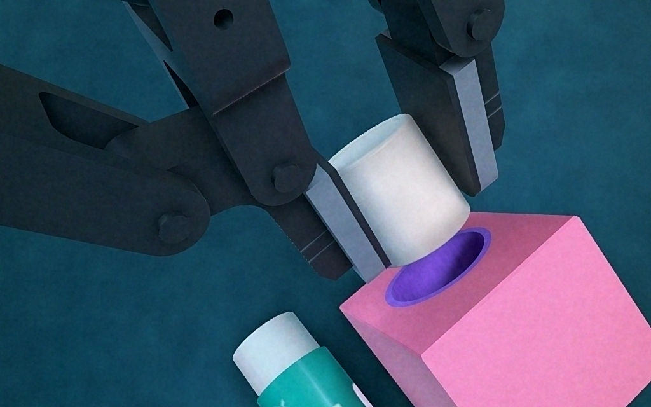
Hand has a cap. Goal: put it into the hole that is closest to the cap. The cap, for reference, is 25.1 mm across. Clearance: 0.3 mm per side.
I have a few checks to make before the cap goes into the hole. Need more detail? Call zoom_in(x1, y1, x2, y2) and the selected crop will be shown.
zoom_in(310, 90, 530, 310)
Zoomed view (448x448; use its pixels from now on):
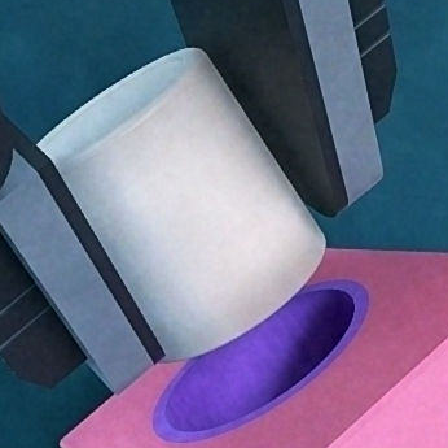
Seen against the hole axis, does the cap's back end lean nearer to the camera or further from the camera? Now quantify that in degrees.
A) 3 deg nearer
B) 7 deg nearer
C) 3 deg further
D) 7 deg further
A
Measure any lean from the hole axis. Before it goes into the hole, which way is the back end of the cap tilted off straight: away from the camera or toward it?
The back end is tilted 3° toward the camera.
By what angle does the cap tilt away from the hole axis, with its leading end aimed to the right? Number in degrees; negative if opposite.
-1
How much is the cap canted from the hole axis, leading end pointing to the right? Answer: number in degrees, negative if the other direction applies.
-1
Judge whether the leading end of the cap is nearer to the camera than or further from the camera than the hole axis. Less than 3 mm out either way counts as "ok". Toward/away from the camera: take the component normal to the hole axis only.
ok
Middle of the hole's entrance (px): (256, 357)
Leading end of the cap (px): (229, 293)
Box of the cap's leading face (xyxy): [139, 227, 326, 364]
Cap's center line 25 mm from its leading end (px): (110, 117)
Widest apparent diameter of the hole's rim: 223 px
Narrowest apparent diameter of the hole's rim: 81 px
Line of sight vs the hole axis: 69 deg
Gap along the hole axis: 8.0 mm
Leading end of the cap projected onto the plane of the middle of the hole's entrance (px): (267, 347)
